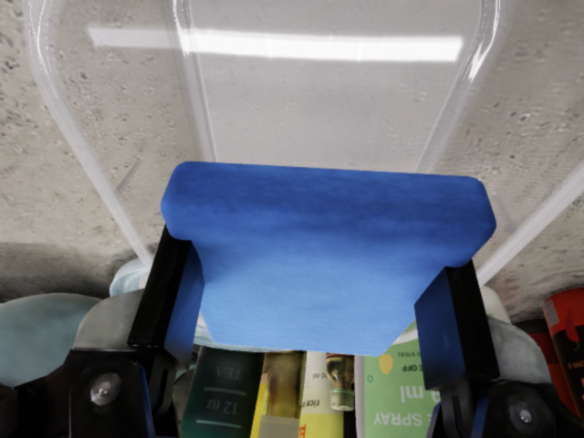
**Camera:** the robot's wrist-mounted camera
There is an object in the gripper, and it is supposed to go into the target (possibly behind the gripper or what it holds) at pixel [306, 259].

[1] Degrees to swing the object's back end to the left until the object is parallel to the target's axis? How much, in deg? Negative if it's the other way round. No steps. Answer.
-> 1
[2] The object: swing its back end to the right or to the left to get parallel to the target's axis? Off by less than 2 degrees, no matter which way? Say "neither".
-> neither
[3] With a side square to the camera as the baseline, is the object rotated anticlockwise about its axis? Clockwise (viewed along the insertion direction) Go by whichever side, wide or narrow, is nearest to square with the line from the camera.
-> no
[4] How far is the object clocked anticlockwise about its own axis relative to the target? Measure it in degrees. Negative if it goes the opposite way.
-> -1
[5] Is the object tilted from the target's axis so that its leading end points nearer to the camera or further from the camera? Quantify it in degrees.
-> further, 1 degree
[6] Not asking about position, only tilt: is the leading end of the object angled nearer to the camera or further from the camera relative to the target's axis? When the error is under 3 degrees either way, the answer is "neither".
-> neither
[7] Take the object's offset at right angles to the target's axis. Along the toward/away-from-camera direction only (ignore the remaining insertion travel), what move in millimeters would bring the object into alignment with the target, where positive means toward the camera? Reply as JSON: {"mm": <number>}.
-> {"mm": -6.2}
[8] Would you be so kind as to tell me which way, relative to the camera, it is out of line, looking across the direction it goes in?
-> Toward the camera
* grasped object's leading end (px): x=307, y=260
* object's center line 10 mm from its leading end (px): x=305, y=288
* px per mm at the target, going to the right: 2.9
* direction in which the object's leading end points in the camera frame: [0.08, -0.79, 0.61]
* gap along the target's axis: 3.8 mm
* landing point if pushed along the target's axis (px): x=308, y=250
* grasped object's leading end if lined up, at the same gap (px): x=305, y=269
